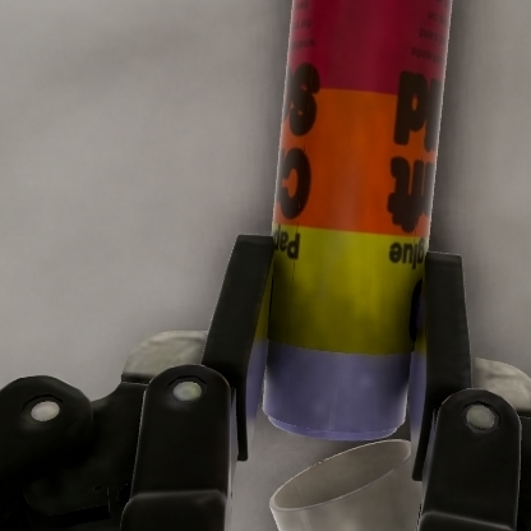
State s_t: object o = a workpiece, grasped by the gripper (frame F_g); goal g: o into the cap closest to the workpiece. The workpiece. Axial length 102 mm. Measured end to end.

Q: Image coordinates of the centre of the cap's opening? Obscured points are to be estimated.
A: (341, 473)
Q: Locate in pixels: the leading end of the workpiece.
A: (332, 424)
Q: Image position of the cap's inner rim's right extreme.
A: (408, 445)
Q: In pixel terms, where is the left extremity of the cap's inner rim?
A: (273, 501)
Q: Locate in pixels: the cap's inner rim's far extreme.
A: (335, 455)
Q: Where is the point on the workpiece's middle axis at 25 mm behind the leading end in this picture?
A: (345, 292)
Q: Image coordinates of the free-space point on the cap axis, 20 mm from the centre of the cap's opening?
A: (303, 374)
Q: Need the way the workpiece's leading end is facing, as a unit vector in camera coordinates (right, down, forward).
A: [-0.09, 0.99, 0.04]
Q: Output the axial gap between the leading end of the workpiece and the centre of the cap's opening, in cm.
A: 0.9
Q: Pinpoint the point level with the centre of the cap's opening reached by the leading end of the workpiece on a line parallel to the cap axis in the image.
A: (349, 467)
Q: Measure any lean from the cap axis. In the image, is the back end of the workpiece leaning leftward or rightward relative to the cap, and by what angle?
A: Rightward, 26°
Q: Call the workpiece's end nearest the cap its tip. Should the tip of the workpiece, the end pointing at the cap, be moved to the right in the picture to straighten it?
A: Yes
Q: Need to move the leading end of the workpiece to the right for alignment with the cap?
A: no
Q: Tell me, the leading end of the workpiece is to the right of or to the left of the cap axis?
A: right
